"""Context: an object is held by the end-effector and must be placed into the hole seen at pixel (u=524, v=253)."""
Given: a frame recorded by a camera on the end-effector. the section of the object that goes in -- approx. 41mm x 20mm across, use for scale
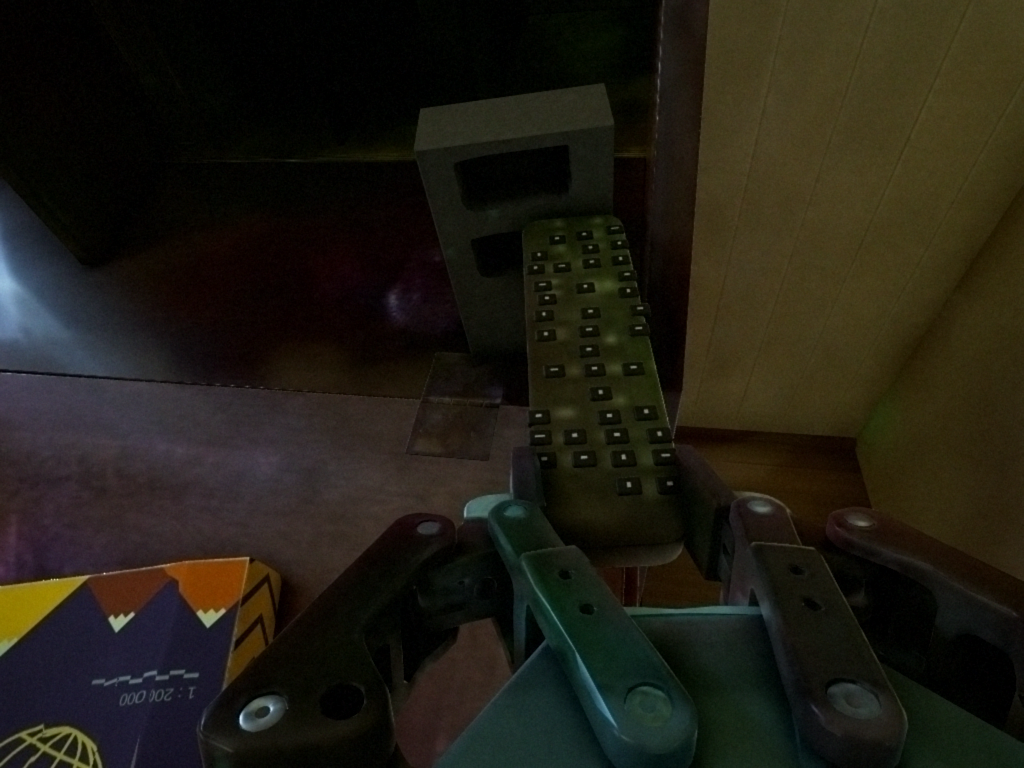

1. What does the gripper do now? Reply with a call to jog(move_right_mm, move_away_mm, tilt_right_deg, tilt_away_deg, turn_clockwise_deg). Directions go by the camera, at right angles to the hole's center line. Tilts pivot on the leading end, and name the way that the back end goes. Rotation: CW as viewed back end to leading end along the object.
jog(-20.7, 9.3, 0, 1, -2)

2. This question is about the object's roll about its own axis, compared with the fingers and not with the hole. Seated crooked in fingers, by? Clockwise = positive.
-7°
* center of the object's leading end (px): (570, 233)
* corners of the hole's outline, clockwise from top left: (469, 236), (574, 224), (576, 268), (479, 279)
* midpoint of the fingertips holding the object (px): (598, 473)
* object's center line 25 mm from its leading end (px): (576, 272)
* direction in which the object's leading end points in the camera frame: [-0.02, -0.78, 0.63]
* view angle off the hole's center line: 39 degrees
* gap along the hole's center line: 2.1 mm
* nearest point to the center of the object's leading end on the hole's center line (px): (524, 256)
